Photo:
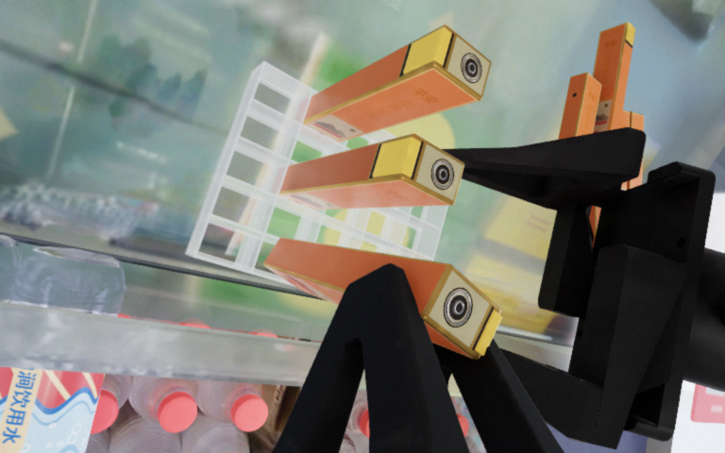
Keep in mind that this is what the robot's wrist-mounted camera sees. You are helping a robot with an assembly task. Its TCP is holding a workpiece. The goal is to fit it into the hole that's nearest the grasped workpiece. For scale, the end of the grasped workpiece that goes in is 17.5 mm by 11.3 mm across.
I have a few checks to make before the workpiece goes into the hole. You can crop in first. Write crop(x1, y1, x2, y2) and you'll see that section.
crop(210, 200, 360, 350)
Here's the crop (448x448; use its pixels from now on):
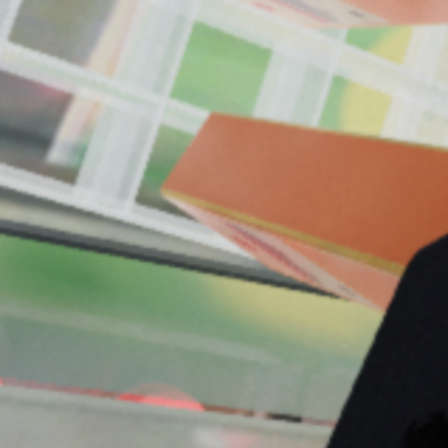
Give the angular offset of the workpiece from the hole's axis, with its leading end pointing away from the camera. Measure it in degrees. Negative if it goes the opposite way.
0
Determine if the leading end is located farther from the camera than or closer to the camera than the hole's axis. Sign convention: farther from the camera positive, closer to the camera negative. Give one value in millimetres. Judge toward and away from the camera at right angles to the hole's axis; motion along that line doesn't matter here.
0.2
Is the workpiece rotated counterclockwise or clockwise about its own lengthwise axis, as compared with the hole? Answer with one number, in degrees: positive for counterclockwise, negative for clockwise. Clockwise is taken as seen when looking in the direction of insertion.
-16
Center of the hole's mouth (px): [220, 182]
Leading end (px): [243, 190]
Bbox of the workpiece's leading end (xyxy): [155, 107, 324, 271]
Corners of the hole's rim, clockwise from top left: [166, 105], [302, 152], [270, 255], [130, 214]
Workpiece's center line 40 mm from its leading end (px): [421, 241]
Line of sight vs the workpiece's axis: 24°
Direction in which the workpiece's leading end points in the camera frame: [-0.53, -0.04, 0.84]
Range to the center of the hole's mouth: 15.6 cm
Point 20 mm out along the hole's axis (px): [293, 199]
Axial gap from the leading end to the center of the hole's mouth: 6.7 mm
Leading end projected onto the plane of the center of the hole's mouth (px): [220, 185]
